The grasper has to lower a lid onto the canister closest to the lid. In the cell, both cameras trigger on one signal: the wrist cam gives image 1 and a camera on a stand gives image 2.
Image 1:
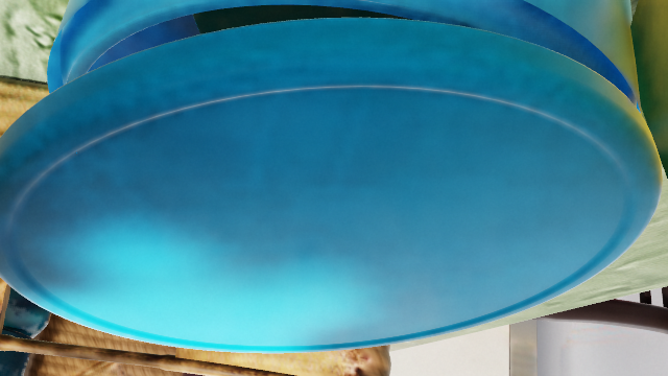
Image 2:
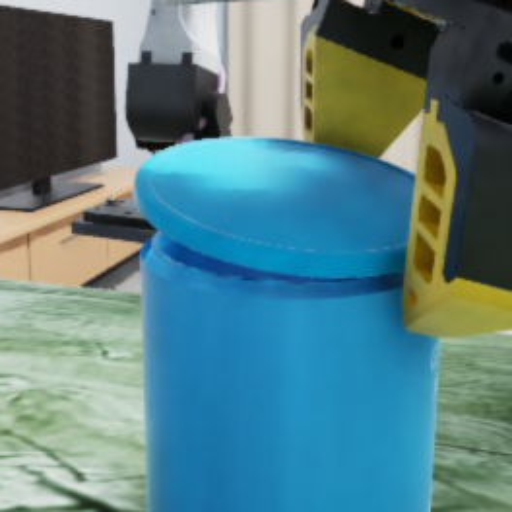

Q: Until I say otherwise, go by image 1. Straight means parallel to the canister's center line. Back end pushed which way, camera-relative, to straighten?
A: Away from the camera.

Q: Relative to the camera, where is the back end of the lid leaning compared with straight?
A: Toward the camera

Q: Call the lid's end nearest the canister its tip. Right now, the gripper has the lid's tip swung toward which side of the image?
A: Left
